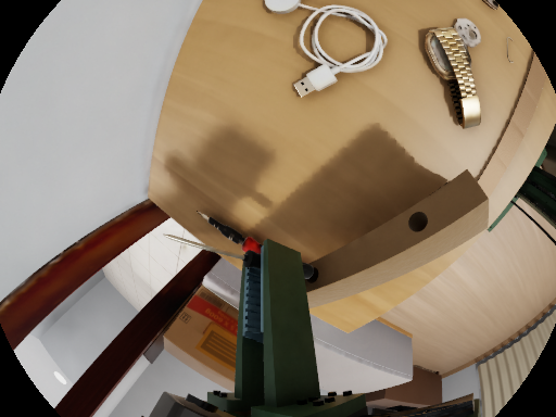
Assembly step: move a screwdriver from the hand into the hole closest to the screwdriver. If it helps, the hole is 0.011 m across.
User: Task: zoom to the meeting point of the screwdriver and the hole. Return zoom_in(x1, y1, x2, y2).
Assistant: zoom_in(240, 220, 350, 330)
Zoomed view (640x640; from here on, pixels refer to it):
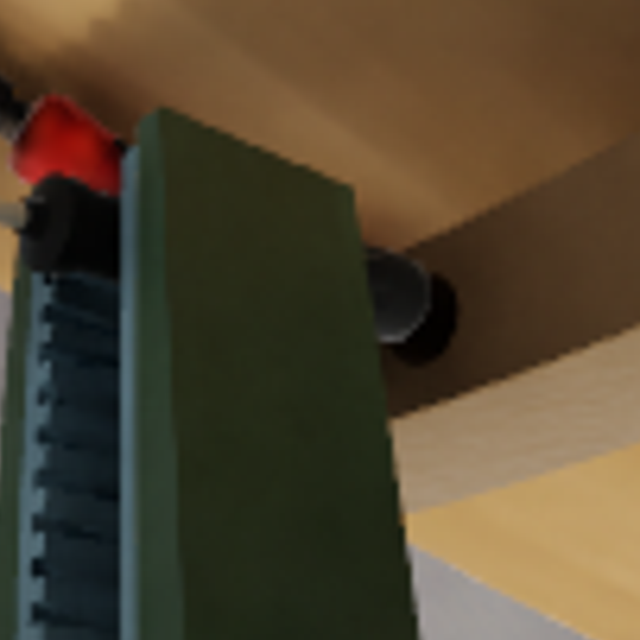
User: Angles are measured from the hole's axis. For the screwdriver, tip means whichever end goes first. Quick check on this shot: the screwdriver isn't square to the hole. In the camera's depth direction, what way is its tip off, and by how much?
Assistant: Away from the camera, 3°
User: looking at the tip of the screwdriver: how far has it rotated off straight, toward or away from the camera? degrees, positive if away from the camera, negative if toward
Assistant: +3°
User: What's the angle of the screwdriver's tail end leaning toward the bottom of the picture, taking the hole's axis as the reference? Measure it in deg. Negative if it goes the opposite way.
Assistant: 5
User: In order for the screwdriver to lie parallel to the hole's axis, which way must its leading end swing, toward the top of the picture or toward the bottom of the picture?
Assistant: Down
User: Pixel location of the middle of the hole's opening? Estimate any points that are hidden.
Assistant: (422,319)
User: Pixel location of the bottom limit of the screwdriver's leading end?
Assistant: (394,338)
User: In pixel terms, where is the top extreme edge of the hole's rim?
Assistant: (437,274)
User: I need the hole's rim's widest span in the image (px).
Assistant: 96
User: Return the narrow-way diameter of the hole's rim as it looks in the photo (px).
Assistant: 68
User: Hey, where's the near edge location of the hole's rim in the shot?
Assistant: (455,330)
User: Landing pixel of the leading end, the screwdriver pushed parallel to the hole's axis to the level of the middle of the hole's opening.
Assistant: (424,305)
